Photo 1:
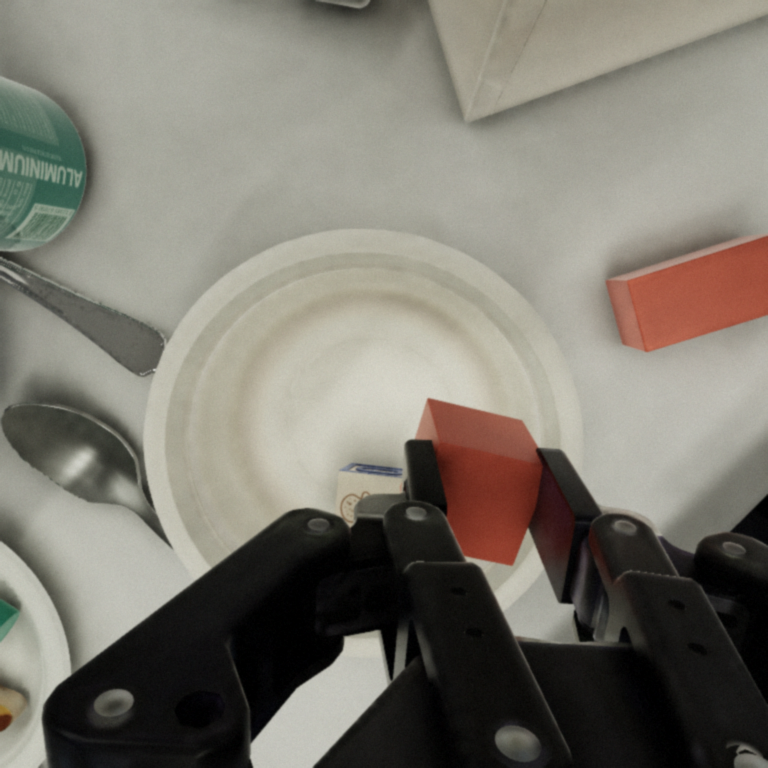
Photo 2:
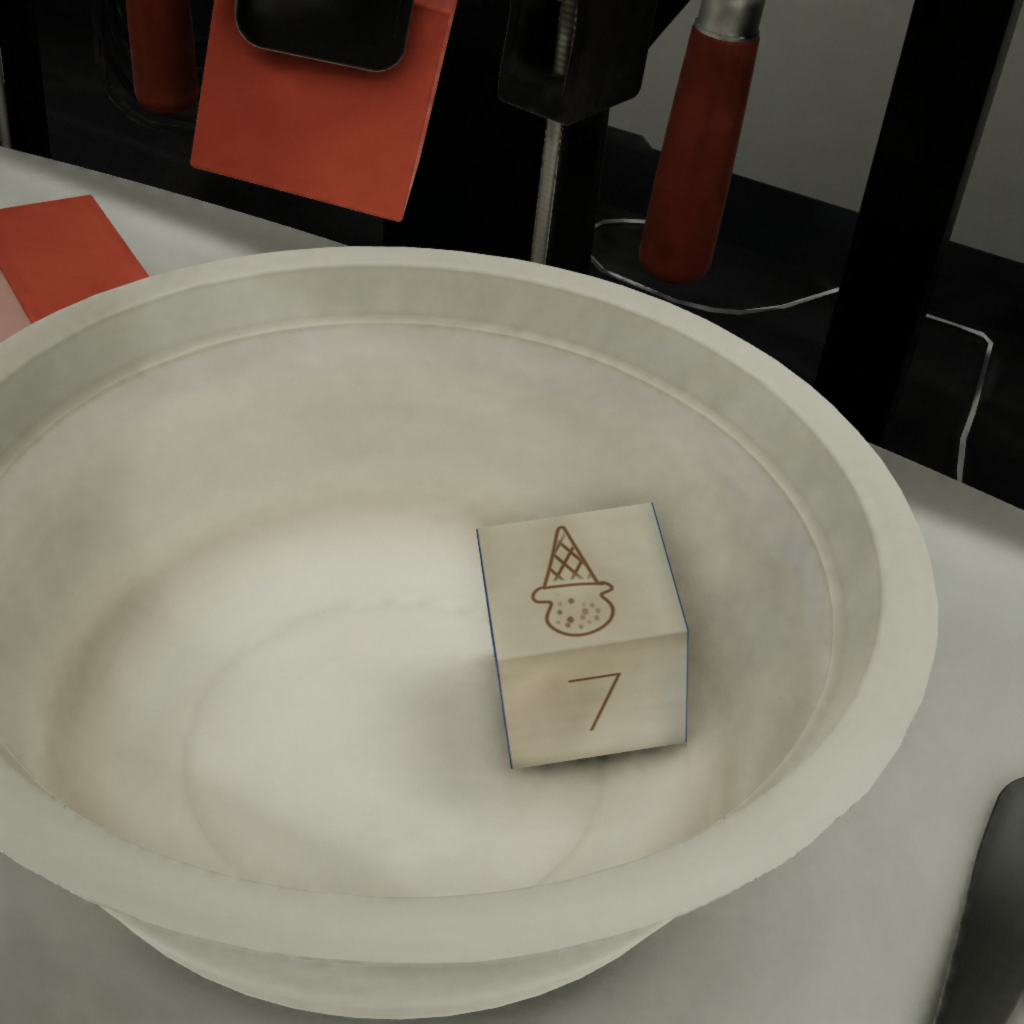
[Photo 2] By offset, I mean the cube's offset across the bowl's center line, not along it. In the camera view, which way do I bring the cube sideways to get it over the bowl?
To the right
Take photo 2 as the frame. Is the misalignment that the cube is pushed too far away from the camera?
Yes
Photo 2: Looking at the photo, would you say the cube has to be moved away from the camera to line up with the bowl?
No
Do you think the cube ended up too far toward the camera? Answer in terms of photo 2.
No
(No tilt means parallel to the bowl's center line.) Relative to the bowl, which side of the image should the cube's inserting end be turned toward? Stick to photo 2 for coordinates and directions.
Right
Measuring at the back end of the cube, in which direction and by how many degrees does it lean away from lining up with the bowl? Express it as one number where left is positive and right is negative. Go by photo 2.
-11°
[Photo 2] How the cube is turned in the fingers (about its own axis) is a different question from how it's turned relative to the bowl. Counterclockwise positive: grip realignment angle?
+11°
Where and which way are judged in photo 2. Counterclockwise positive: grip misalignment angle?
-11°
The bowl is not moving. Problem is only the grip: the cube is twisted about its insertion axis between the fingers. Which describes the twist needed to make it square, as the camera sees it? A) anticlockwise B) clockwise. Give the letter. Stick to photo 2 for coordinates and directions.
A
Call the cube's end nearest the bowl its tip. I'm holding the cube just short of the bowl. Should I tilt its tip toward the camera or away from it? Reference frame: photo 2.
Away from the camera.
